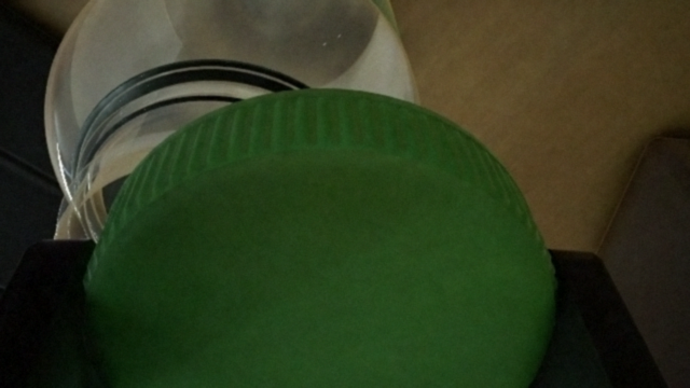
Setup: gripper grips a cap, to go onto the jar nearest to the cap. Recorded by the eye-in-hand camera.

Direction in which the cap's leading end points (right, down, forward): [-0.05, -0.55, 0.83]
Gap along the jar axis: 8.6 mm
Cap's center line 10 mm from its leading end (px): [324, 340]
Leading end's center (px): [322, 286]
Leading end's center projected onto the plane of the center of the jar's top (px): [322, 246]
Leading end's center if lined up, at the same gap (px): [200, 325]

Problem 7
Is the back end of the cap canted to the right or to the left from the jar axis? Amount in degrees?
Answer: Right, 1 deg

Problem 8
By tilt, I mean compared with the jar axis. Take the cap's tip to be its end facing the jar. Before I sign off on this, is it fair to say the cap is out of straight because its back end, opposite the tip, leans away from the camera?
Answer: No

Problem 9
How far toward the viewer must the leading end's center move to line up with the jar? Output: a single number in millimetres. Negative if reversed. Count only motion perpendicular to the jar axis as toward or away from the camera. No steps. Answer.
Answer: -10.1
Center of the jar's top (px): [209, 283]
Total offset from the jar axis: 19.4 mm
